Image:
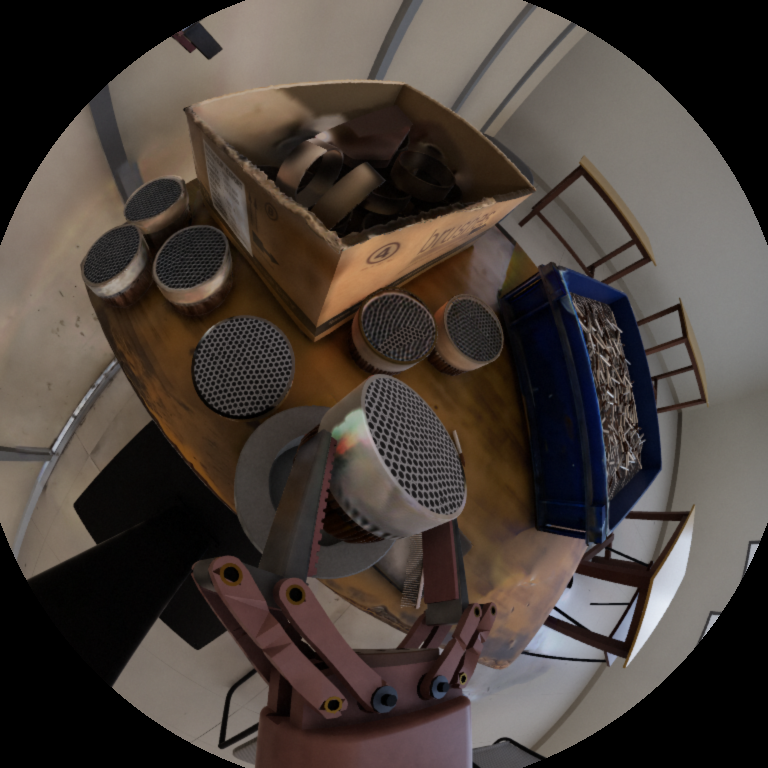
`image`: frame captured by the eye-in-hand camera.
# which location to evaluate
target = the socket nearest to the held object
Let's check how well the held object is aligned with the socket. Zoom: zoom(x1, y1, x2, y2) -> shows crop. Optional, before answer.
zoom(210, 380, 490, 660)
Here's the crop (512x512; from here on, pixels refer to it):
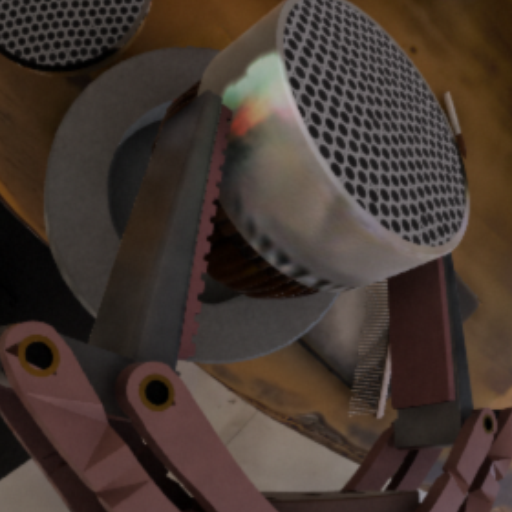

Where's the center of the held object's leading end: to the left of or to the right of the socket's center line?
Right

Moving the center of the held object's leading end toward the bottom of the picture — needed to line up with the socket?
No

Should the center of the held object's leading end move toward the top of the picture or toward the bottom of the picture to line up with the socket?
Up

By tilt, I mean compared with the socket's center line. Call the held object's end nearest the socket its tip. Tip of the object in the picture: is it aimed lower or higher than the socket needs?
lower

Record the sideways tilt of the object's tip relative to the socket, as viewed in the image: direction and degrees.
Left, 18°

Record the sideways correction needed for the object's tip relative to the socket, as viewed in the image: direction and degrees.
Right, 18°

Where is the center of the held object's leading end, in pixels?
x=249, y=190

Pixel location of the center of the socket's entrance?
x=216, y=195

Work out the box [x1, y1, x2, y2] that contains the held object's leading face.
[150, 92, 327, 300]

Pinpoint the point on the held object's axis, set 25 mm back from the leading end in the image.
x=303, y=159

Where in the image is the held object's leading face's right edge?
x=327, y=217

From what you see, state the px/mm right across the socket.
2.6

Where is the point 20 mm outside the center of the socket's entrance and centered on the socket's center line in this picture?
x=235, y=183

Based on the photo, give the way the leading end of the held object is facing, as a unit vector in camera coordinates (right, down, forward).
[-0.72, 0.56, 0.41]

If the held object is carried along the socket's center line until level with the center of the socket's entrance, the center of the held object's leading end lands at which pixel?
x=220, y=206
